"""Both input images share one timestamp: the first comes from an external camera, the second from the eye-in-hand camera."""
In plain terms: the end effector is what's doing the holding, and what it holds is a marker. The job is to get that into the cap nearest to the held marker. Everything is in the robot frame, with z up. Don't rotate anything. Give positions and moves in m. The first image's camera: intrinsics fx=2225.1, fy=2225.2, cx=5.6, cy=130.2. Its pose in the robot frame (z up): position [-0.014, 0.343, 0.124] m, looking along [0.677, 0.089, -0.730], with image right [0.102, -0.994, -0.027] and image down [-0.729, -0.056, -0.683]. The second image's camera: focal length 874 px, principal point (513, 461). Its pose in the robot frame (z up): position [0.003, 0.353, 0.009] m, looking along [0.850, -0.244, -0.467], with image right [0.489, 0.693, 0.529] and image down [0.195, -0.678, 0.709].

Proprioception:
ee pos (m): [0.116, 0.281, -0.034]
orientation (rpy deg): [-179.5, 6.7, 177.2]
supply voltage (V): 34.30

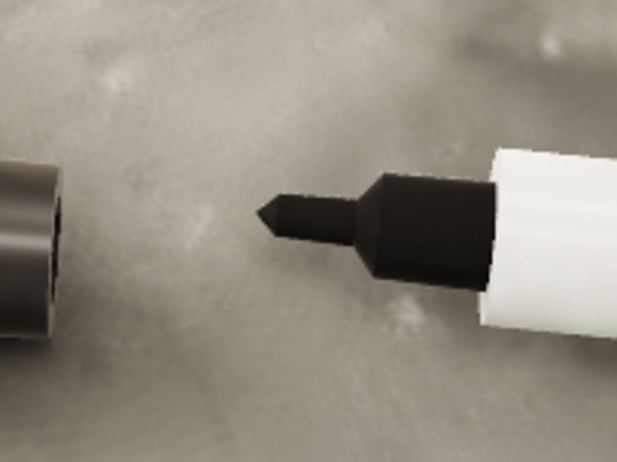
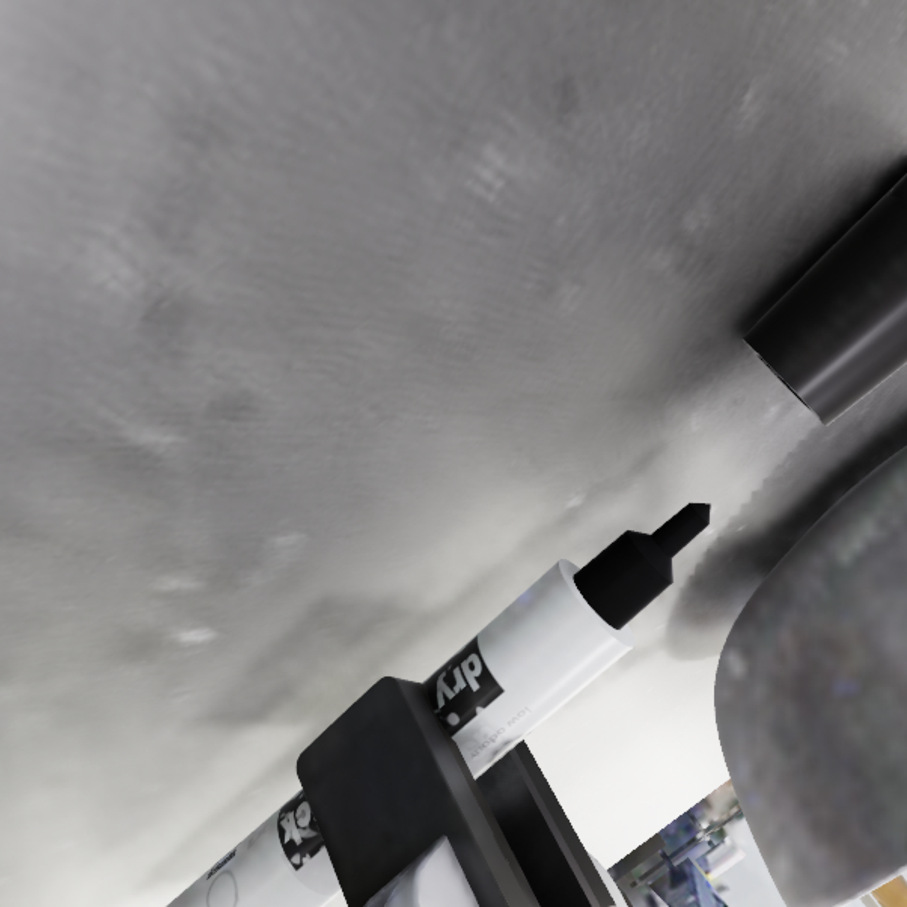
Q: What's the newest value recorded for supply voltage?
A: 34.30 V

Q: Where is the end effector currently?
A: [0.116, 0.281, -0.034]

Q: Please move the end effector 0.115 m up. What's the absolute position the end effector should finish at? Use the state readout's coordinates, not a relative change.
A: [0.116, 0.281, 0.081]
